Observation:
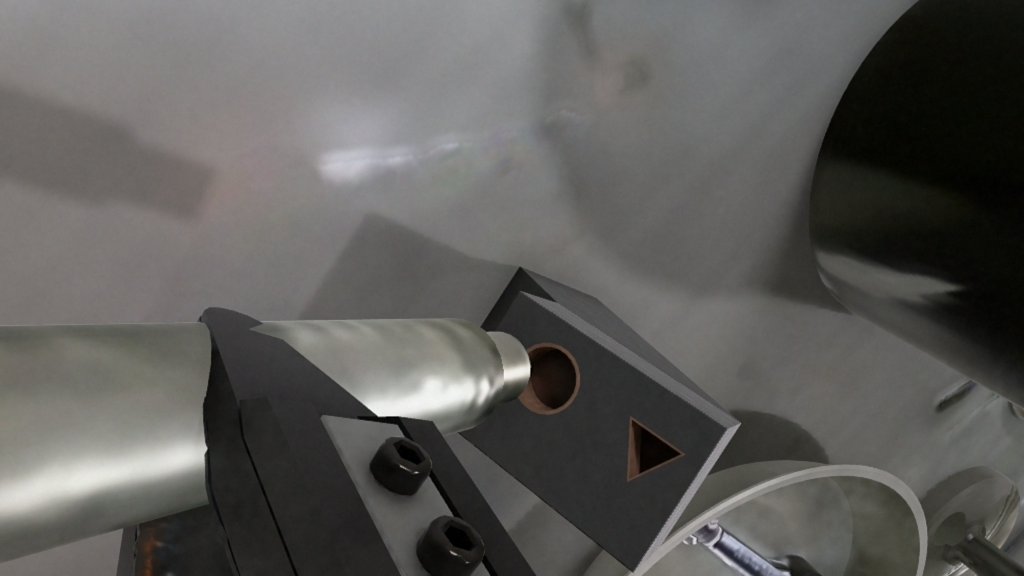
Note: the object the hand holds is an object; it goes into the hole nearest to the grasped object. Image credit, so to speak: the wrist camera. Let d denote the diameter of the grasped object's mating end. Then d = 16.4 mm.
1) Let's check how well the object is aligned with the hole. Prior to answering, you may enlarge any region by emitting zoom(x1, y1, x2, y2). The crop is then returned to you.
zoom(280, 200, 640, 560)
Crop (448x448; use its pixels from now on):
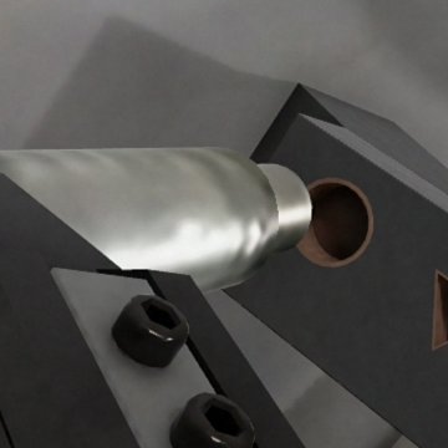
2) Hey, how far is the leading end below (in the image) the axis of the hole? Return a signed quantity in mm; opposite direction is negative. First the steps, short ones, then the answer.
Leading end at (270, 208), hole at (330, 222)
Gap along the axis ≈ 35.4 mm
Pushed straight in, it lands at (336, 213)
Its miss has a component of 9.0 px up in the image
Scale that way ≈ 4.6 px/mm
Offset = 9.0 / 4.6 = 2.0 mm
=> -2.0
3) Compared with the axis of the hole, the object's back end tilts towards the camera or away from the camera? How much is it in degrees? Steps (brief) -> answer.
Leading end at (270, 208)
30 mm back along its center line: (179, 222)
If it were straight, that would be at (191, 203)
The difference has a component of 11.1 px away from the camera
At about 5.72 px/mm, that's 11.1 / 5.72 = 1.9 mm
Its back end leans asin(1.9 / 30) = 4° that way, so its leading end points towards the camera
=> 4° away
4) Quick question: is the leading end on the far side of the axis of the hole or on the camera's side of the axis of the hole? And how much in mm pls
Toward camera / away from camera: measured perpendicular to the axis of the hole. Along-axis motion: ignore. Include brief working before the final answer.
Leading end at (270, 208), hole at (330, 222)
Gap along the axis ≈ 35.4 mm
Pushed straight in, it lands at (336, 213)
Its miss has a component of 4.8 px towards the camera
Scale that way ≈ 4.3 px/mm
Offset = 4.8 / 4.3 = 1.1 mm
=> 1.1 mm to the camera's side
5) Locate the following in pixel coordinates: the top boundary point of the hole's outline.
(332, 182)
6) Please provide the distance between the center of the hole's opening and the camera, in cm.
20.0 cm
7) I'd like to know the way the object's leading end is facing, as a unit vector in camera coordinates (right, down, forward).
[0.45, 0.03, 0.89]
